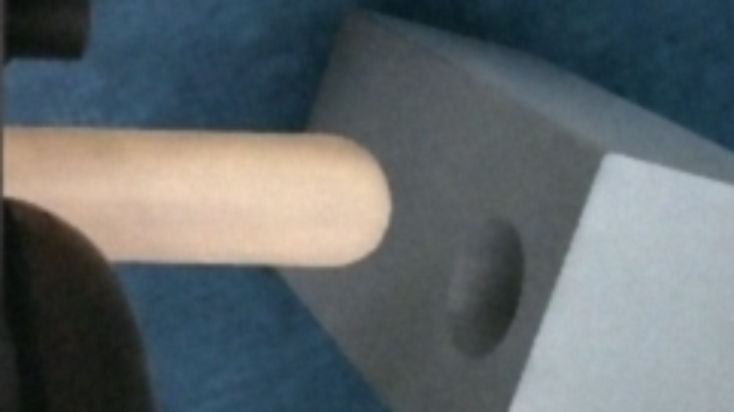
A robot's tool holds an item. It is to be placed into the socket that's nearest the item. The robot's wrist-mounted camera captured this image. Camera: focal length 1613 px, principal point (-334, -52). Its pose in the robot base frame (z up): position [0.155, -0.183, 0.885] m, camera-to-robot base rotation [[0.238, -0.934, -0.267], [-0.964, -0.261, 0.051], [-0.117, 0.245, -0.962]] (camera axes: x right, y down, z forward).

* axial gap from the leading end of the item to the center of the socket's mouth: 19.0 mm
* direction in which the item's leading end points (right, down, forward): [1.00, 0.04, 0.07]
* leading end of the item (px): (373, 201)
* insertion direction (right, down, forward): [0.96, 0.26, -0.05]
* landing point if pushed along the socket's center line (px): (536, 245)
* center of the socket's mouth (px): (484, 287)
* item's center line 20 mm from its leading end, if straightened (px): (204, 155)
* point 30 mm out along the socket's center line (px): (240, 221)
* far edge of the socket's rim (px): (451, 277)
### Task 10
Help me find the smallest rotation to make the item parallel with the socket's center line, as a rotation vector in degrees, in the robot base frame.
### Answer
[-10, 0, -11]
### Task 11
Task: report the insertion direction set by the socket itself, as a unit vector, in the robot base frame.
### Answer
[0.00, -1.00, 0.00]
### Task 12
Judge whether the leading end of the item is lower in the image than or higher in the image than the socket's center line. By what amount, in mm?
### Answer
higher, 6.4 mm
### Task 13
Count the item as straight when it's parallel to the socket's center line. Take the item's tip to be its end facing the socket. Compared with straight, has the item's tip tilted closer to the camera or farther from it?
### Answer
Farther from the camera.
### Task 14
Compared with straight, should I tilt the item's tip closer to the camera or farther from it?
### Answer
Closer to the camera.
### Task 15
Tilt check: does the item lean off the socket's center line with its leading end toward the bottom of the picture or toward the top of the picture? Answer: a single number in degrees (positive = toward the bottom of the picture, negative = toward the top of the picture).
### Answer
-13
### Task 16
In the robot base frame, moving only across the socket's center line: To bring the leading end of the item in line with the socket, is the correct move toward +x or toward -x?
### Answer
-x
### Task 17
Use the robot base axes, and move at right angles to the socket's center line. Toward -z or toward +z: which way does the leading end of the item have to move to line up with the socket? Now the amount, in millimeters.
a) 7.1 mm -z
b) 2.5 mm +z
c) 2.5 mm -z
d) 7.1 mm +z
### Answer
a
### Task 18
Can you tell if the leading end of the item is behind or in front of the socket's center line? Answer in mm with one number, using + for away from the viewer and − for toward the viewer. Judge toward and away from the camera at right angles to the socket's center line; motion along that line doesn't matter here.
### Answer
-9.6
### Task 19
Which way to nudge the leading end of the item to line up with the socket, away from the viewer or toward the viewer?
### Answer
away
